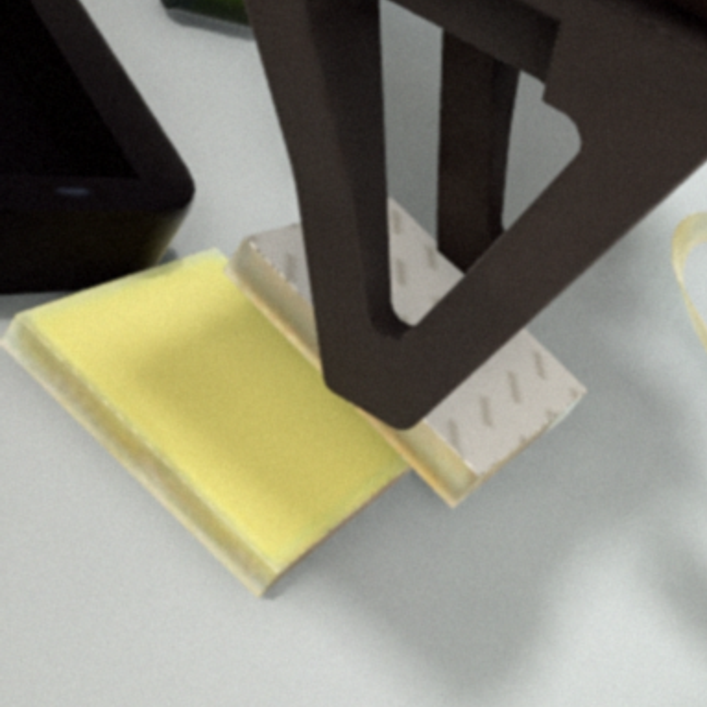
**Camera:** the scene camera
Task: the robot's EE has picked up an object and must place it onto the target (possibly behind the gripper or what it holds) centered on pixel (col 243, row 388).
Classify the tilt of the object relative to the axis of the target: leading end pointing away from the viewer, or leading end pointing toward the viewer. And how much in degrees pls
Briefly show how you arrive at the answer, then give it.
Leading end at [406, 351]
10 mm back along its center line: [438, 309]
If it were straight, that would be at [439, 309]
The difference has a component of 0.4 px toward the viewer
At about 3.46 px/mm, that's 0.4 / 3.46 = 0.1 mm
Its upper end leans asin(0.1 / 10) = 1° that way, so its leading end points away from the viewer
Final answer: 1° away

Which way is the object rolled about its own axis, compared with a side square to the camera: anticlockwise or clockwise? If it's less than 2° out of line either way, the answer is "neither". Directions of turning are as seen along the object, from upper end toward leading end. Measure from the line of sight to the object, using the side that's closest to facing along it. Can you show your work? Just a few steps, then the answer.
Across its leading end, its midline runs from [303, 247] to [513, 459]
Square to the camera, that would run from [277, 260] to [530, 438]
So it's rolled about 16° clockwise
Final answer: clockwise

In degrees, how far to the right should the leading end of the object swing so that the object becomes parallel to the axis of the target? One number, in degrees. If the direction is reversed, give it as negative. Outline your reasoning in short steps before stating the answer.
Leading end at [406, 351]
10 mm back along its center line: [438, 309]
If it were straight, that would be at [439, 309]
The difference has a component of 1.0 px to the left
At about 6.31 px/mm, that's 1.0 / 6.31 = 0.2 mm
Its upper end leans asin(0.2 / 10) = 1° that way, so its leading end points to the right
Final answer: -1

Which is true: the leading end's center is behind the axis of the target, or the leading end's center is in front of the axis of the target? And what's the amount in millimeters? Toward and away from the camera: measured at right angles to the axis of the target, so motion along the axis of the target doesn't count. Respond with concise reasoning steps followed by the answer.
Leading end at [406, 351], target at [243, 388]
Gap along the axis ≈ 11.7 mm
Pushed straight on, it lands at [369, 398]
Its miss has a component of 60.5 px away from the viewer
Scale that way ≈ 4.3 px/mm
Offset = 60.5 / 4.3 = 14.1 mm
Final answer: 14.1 mm behind

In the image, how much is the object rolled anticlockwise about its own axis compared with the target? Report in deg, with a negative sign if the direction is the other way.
-4

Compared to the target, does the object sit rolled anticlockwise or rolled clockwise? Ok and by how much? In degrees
4° clockwise

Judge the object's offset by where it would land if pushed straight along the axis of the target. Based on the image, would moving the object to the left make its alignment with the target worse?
No

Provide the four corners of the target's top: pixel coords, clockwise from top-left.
[18, 315], [218, 247], [426, 446], [276, 568]

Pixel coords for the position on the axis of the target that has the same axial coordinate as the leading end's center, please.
[282, 335]
